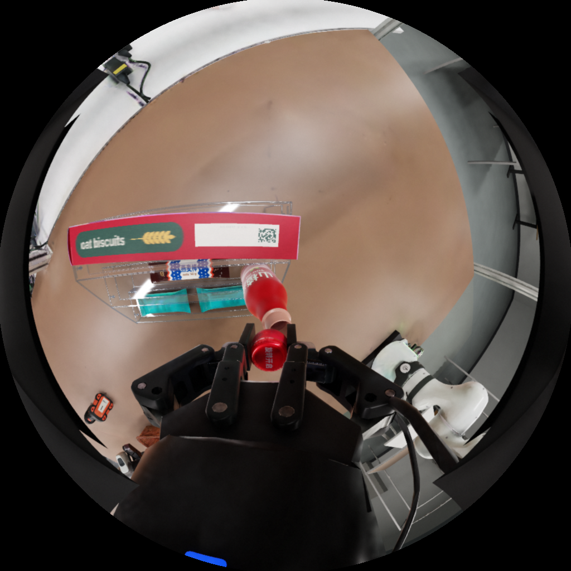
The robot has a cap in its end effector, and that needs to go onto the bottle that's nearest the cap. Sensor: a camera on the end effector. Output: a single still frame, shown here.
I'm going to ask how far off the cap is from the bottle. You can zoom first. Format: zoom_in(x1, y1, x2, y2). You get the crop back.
zoom_in(220, 290, 320, 390)
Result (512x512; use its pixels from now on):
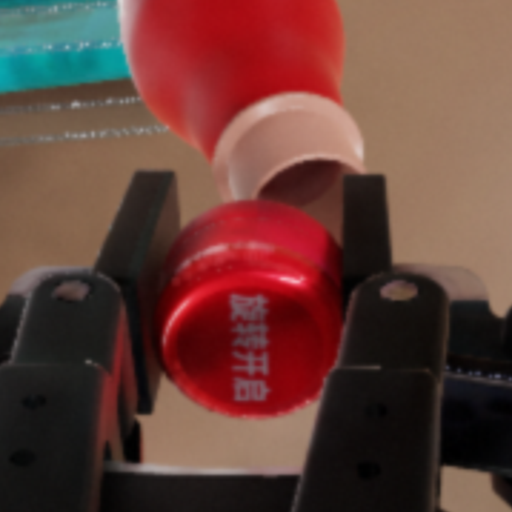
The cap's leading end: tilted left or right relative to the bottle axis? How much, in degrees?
right, 11°
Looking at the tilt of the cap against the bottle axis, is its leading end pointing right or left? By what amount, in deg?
right, 11°
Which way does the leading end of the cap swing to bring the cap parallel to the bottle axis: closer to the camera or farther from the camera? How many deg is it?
closer, 11°
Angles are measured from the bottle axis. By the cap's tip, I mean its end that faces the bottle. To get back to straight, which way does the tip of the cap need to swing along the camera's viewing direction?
Toward the camera
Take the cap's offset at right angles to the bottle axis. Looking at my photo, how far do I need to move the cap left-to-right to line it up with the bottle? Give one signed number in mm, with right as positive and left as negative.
+12.3 mm
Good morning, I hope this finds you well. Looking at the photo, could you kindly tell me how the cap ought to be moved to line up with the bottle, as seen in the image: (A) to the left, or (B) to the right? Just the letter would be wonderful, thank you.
B
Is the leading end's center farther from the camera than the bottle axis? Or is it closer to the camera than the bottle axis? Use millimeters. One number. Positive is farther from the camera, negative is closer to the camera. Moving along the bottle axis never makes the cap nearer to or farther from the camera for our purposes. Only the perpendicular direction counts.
-5.9
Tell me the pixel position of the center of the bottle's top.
x=312, y=213
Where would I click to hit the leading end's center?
x=256, y=279
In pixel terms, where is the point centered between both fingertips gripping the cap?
x=261, y=232
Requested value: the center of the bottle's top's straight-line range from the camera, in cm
17.6 cm
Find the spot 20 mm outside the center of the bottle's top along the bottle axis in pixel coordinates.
x=343, y=281
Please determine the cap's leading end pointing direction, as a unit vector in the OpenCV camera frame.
[-0.02, -0.23, 0.97]
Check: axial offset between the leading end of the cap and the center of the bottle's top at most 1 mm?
no
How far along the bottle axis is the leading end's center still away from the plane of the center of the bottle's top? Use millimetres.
19.1 mm
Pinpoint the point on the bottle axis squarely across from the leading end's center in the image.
x=341, y=278
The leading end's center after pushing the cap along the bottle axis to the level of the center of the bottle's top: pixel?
x=234, y=212
